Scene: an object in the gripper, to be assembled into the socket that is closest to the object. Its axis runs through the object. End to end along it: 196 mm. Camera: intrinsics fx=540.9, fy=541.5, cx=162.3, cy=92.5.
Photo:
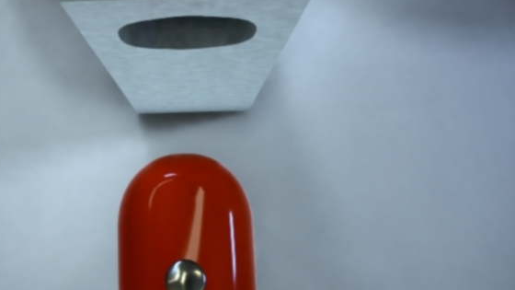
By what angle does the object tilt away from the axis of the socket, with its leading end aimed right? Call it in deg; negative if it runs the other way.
-1

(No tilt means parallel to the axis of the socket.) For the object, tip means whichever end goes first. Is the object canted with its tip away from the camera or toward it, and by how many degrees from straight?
Tip away from the camera, 9°

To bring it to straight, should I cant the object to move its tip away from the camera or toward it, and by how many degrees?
Tip toward the camera, 9°

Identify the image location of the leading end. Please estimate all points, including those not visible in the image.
(182,155)

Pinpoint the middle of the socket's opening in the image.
(187,34)

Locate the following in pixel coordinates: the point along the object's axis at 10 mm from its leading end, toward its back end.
(185,228)

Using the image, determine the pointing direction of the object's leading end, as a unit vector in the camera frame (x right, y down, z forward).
[-0.02, -0.94, 0.35]

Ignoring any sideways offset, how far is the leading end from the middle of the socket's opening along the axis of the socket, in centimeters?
1.7 cm

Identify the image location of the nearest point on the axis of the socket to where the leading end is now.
(190,154)

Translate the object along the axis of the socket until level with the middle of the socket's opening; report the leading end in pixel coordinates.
(179,35)

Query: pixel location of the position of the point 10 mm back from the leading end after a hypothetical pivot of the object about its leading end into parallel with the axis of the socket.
(184,229)
